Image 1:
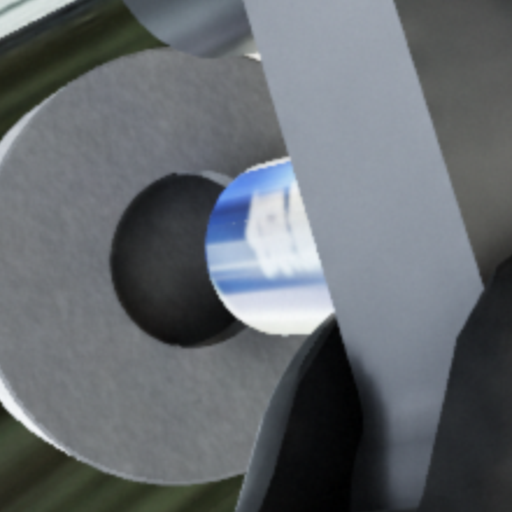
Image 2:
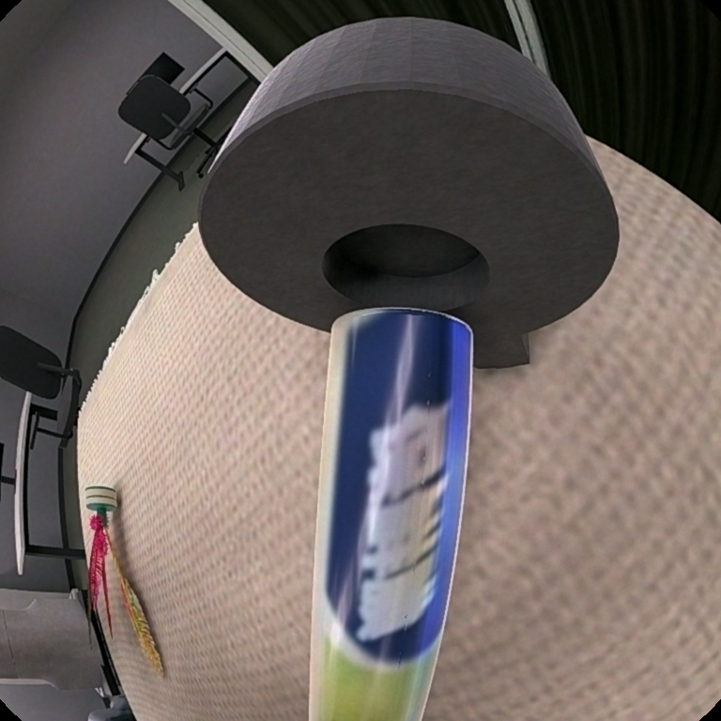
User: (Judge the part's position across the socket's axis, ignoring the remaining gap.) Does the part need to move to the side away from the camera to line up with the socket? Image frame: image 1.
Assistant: No
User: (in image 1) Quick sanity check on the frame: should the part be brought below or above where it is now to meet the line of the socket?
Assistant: Below
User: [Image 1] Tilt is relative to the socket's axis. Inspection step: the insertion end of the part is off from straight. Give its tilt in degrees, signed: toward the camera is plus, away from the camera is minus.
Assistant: 7°
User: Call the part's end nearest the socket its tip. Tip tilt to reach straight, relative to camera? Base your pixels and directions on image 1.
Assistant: 7° away from the camera.
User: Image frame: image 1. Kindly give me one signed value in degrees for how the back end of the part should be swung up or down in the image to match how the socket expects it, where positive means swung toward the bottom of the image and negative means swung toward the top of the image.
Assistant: +2°
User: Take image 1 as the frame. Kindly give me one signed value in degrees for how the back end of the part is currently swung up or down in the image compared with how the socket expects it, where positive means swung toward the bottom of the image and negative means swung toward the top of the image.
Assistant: -2°
